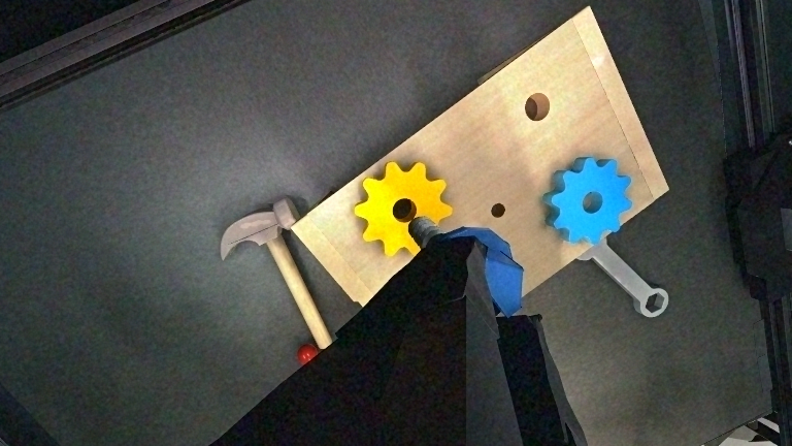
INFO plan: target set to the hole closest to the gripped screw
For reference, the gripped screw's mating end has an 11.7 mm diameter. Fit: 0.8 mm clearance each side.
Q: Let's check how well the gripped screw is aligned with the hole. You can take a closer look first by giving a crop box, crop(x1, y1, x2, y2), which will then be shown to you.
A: crop(360, 160, 470, 270)
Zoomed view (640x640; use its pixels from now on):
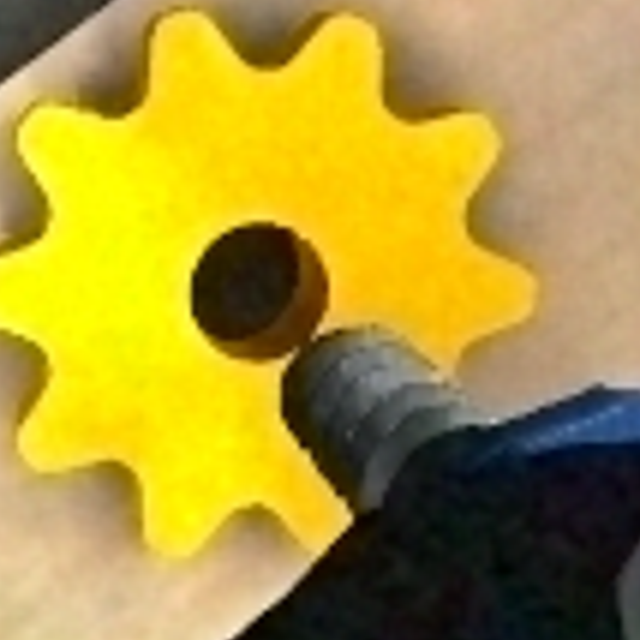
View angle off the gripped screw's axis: 29°
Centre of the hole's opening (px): (259, 293)
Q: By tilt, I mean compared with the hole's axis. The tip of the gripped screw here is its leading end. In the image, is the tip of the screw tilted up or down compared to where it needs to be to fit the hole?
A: up
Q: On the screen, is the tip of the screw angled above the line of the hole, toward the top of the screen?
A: Yes
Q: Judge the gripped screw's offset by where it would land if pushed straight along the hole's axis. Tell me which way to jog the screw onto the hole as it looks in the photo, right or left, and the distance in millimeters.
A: Left, 1.8 millimeters
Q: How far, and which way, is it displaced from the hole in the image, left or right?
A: 1.8 mm right
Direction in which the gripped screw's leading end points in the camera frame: [-0.25, -0.35, 0.90]
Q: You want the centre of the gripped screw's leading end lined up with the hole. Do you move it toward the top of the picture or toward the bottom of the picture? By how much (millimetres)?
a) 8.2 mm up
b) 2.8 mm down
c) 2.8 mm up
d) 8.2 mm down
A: c
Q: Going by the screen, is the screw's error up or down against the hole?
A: The error is down on the screen.
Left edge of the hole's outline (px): (189, 294)
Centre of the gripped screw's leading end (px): (342, 389)
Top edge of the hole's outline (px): (259, 222)
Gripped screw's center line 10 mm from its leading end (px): (386, 438)
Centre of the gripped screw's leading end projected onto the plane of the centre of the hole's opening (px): (277, 322)
